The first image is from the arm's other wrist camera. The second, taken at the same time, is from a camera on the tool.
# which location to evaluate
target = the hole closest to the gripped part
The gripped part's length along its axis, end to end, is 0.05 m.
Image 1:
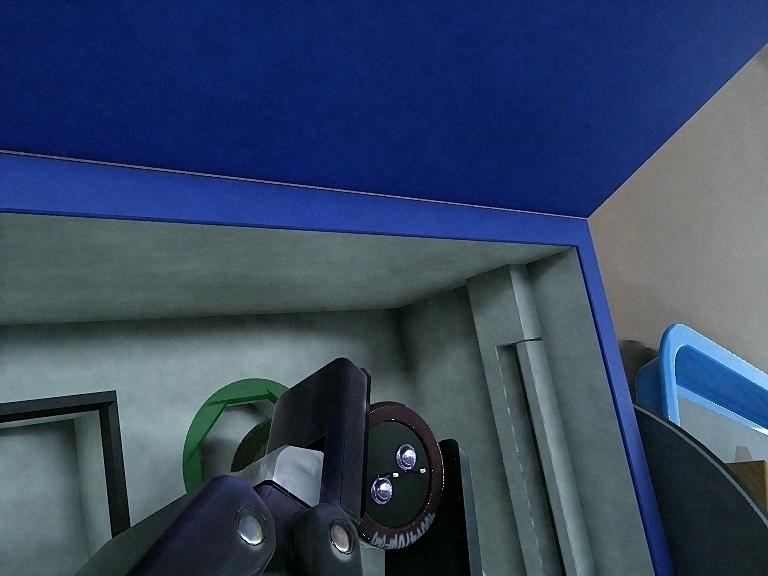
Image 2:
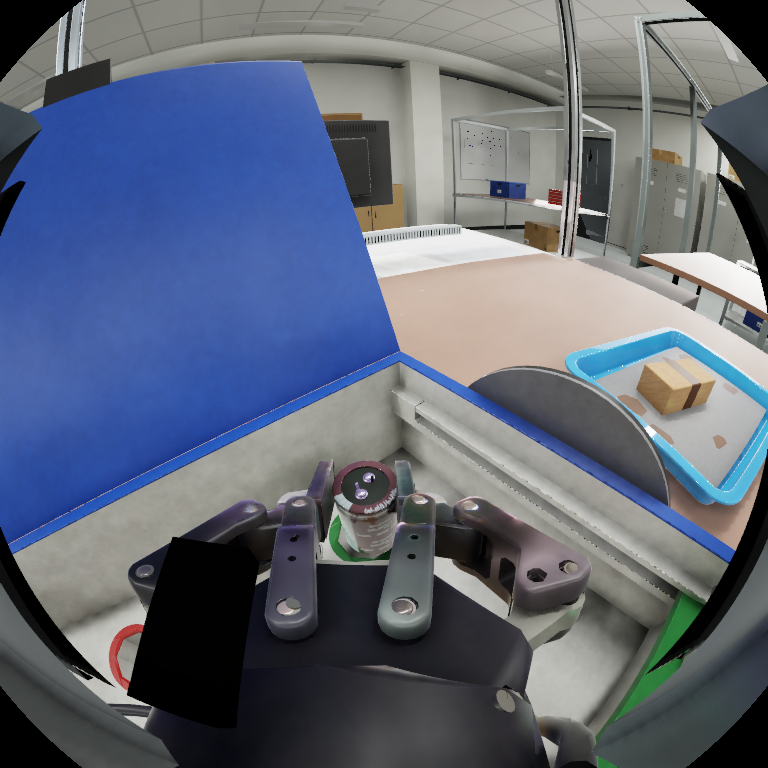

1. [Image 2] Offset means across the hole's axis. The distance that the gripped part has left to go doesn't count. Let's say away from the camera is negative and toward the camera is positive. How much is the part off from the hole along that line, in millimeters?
+3.7 mm
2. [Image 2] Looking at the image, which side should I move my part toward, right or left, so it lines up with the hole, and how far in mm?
Left, 3.7 mm
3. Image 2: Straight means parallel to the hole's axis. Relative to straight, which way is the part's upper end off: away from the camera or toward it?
Its upper end is off toward the camera.
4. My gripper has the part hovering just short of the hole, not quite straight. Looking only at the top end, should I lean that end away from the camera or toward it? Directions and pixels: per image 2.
Away from the camera.
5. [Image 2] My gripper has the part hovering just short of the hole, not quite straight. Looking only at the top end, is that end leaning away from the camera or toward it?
Toward the camera.
